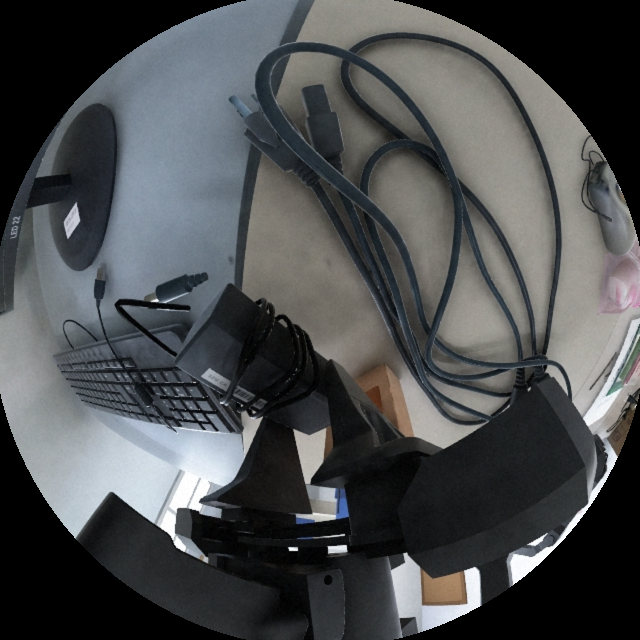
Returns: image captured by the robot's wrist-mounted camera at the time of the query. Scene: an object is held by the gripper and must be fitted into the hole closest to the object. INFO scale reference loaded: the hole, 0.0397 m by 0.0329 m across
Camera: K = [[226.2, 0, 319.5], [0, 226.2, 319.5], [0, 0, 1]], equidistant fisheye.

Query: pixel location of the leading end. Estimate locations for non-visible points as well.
(329, 406)
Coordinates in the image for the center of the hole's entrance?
(357, 413)
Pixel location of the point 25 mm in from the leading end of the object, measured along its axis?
(301, 390)
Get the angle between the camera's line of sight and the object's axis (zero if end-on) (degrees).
46.0
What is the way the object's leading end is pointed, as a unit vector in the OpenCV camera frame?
[0.65, 0.58, 0.49]
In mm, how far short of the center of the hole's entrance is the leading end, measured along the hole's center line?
22.7 mm
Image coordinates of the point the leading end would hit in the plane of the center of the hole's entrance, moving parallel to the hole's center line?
(350, 423)
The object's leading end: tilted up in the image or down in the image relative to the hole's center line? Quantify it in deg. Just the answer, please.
7.1 degrees up
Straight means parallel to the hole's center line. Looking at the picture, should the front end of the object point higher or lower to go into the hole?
lower
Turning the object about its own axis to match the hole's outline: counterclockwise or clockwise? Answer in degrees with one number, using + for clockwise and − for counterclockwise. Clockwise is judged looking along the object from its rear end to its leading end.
+1.8
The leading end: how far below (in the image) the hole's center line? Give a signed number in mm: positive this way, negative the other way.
+8.1
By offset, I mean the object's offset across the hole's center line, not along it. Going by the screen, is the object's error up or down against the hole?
The error is down on the screen.
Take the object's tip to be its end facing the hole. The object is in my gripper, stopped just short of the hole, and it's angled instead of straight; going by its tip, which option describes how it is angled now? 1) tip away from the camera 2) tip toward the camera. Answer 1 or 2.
1
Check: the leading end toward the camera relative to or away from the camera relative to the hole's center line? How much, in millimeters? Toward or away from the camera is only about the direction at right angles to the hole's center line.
1.4 mm toward
